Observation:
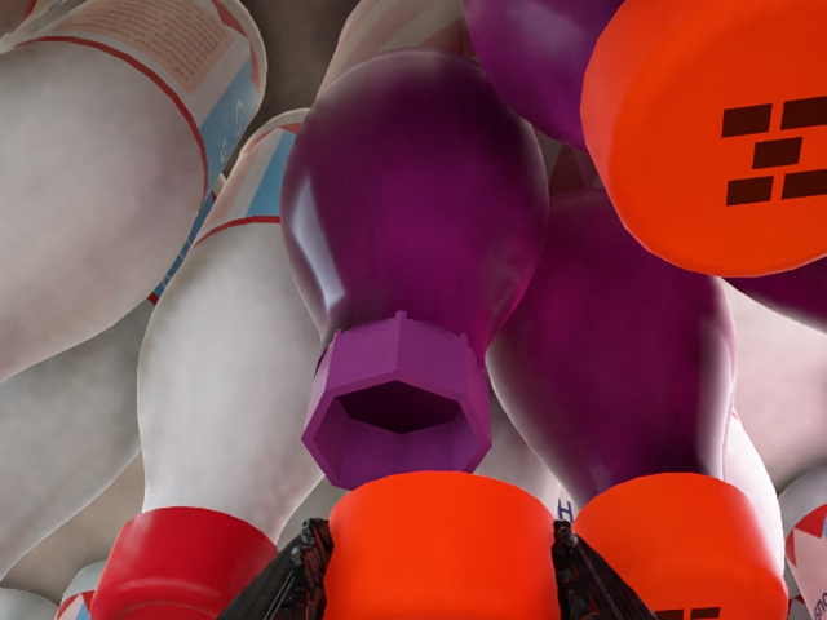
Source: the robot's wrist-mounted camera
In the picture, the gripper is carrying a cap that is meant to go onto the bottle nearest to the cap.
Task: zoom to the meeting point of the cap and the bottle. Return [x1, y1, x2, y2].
[230, 110, 740, 620]
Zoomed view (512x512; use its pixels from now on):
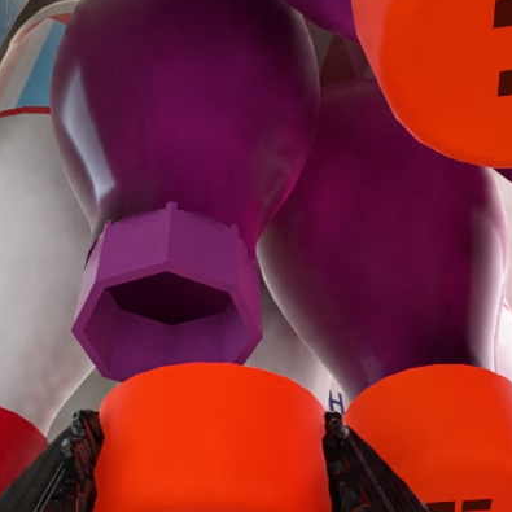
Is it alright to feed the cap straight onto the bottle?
Not yet. Swing the cap's back end 8.0° towards the camera, pivoting on its leading end. Move the cap 6.4 mm left and 10.6 mm towards the camera. Then guide it straight on.
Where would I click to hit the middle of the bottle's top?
[166, 334]
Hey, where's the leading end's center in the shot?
[212, 426]
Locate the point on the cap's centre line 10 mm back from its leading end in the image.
[211, 502]
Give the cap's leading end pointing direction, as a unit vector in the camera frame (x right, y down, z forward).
[0.04, -0.70, 0.71]
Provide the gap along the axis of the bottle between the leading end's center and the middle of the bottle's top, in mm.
6.2 mm
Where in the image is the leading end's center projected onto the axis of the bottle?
[163, 371]
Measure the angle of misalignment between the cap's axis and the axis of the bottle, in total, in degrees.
8.0°
